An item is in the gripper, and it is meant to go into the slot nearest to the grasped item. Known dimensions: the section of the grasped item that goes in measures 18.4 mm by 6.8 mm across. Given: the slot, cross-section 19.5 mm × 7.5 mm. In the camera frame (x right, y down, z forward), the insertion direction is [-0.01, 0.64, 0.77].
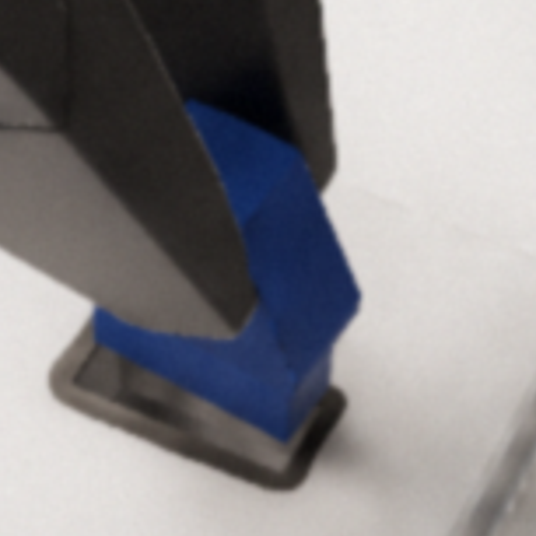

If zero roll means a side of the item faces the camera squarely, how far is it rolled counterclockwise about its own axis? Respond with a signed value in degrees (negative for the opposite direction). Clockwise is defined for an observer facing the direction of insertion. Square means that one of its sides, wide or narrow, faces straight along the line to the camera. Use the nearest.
-32.2

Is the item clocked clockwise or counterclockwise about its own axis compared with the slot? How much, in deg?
Clockwise, 4.8 deg

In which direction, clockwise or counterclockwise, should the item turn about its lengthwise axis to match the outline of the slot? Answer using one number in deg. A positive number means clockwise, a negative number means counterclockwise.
-4.8

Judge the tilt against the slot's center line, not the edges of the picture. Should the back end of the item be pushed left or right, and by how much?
Left, 2.5°

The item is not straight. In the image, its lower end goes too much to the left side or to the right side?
left

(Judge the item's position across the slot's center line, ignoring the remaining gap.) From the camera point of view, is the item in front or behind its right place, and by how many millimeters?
Behind, 1.4 mm
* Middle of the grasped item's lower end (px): (211, 361)
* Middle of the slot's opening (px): (196, 393)
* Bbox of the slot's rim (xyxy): [68, 315, 324, 474]
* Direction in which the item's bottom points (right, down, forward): [-0.05, 0.63, 0.77]
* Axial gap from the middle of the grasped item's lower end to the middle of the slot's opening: 2.4 mm
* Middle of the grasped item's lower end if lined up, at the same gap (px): (195, 377)
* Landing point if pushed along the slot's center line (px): (213, 378)
